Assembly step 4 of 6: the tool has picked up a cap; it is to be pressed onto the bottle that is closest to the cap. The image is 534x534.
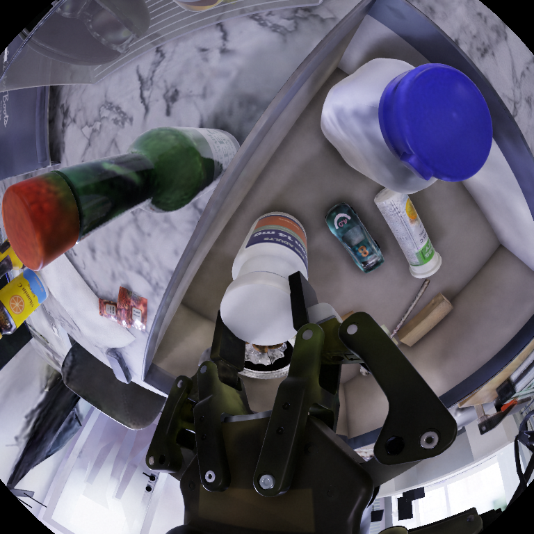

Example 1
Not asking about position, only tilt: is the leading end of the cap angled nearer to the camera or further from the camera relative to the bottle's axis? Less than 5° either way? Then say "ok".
ok
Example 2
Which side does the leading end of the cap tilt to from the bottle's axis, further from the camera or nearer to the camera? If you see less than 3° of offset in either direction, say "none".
none
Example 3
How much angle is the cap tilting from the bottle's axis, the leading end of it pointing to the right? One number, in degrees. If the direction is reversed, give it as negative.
-0.5
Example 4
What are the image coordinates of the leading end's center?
(263, 306)
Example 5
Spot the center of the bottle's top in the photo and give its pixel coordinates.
(264, 300)
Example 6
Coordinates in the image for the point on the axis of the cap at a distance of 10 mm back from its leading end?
(260, 317)
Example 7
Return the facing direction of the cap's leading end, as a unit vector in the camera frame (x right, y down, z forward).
[0.11, -0.49, 0.86]
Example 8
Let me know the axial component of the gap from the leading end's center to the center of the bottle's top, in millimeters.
3 mm
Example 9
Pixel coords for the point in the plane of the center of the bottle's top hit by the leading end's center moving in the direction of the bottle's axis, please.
(263, 302)
